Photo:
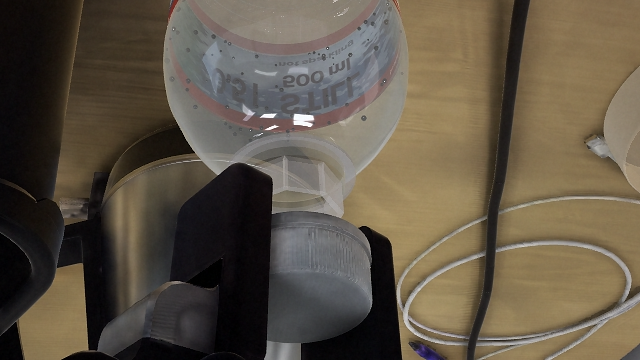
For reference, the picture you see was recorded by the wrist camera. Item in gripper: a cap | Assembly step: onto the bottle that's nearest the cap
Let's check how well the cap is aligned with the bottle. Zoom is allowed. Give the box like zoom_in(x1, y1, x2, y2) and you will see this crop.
zoom_in(60, 0, 400, 340)
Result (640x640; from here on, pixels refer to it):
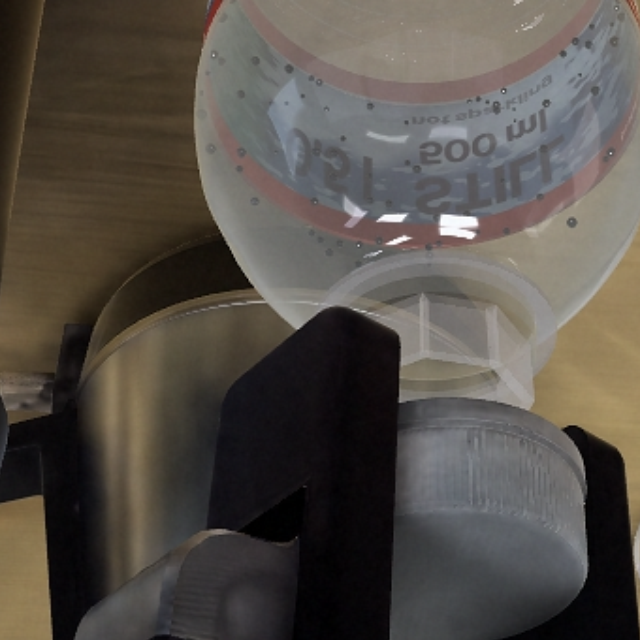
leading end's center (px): (444, 480)
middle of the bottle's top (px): (436, 410)
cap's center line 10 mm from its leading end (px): (447, 566)
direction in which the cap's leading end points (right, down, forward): [-0.05, -0.77, 0.63]

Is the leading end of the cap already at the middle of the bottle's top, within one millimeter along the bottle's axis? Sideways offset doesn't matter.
no
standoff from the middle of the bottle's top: 19 mm
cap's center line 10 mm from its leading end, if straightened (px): (447, 567)
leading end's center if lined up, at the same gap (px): (441, 548)
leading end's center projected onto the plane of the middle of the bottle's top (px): (439, 337)

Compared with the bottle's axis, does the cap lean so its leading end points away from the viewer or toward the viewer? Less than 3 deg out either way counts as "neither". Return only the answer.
neither

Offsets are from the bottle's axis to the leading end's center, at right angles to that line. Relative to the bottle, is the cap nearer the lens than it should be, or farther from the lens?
Nearer

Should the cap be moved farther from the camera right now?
Yes
